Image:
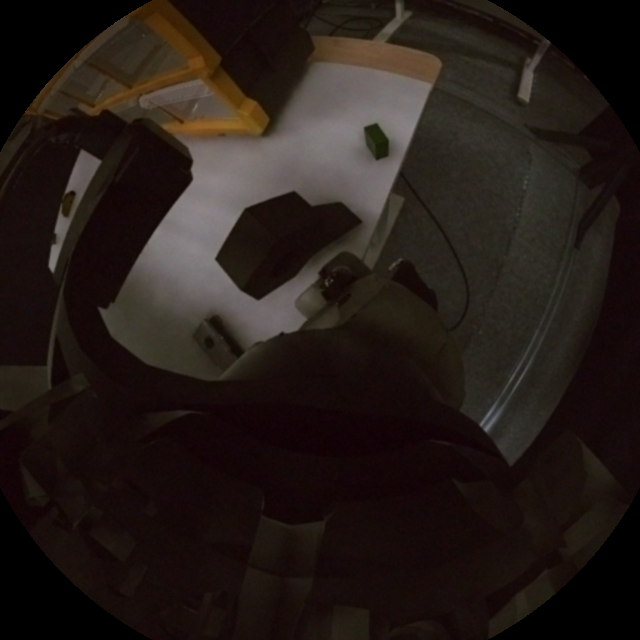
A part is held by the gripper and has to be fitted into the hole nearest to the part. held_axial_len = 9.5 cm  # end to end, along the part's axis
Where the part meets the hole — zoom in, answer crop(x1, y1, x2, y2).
crop(240, 220, 340, 320)
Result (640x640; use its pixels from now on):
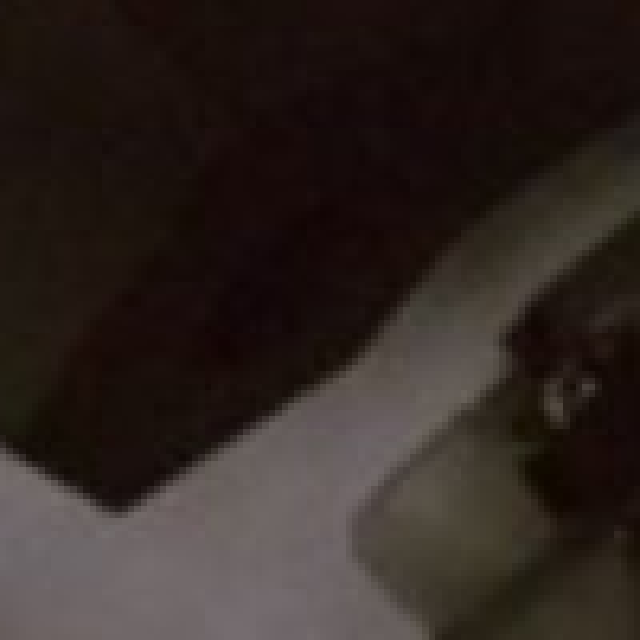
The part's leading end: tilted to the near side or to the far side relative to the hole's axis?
near side
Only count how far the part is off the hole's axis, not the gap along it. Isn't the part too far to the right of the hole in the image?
No
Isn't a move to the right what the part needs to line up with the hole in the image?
Yes
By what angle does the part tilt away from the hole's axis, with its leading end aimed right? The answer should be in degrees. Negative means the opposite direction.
0
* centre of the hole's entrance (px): (307, 272)
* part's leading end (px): (431, 440)
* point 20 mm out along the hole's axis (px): (438, 411)
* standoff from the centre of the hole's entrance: 21.2 mm
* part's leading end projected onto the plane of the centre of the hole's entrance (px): (295, 295)
